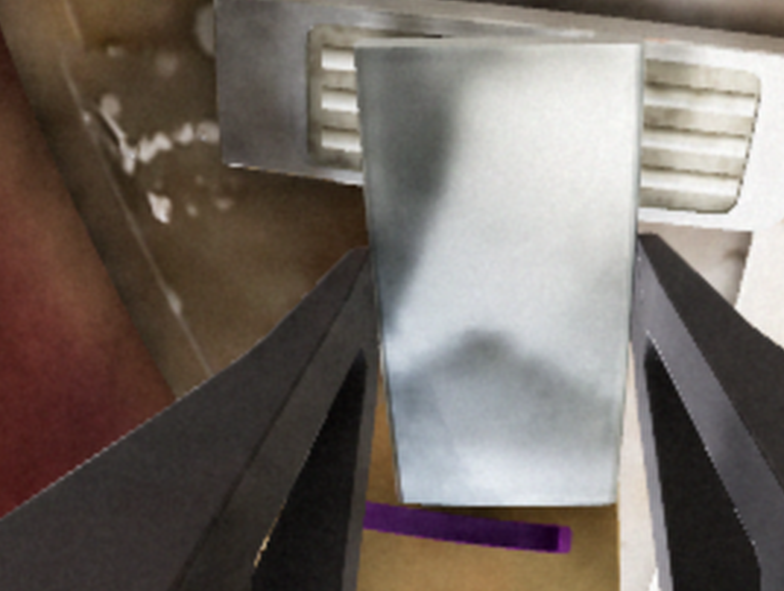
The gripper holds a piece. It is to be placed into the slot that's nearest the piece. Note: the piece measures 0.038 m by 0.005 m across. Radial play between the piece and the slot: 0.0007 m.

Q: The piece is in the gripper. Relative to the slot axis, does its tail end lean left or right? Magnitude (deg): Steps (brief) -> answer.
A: Leading end at [506, 495]
50 mm back along its center line: [502, 247]
If it were straight, that would be at [527, 246]
The difference has a component of 24.4 px left
At about 7.02 px/mm, that's 24.4 / 7.02 = 3.5 mm
Its tail end leans asin(3.5 / 50) = 4° that way, so its leading end points right
Answer: left, 4°

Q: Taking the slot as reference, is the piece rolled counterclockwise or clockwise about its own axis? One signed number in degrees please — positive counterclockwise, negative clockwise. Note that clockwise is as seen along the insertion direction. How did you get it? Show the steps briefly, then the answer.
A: Across its leading end, its midline runs from [397, 492] to [616, 493]
Matched to the slot, that would run from [399, 486] to [616, 499]
So it's rolled about 5° counterclockwise
Answer: 5

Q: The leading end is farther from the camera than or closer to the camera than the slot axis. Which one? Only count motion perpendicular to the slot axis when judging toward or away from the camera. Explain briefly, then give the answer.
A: Leading end at [506, 495], slot at [448, 527]
Gap along the axis ≈ 6.0 mm
Pushed straight in, it lands at [504, 518]
Its miss has a component of 12.1 px farther from the camera
Scale that way ≈ 3.97 px/mm
Offset = 12.1 / 3.97 = 3.0 mm
Answer: farther
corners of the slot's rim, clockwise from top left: [343, 498], [561, 526], [559, 552], [334, 522]
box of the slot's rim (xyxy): [334, 498, 561, 552]
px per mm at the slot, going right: 5.7
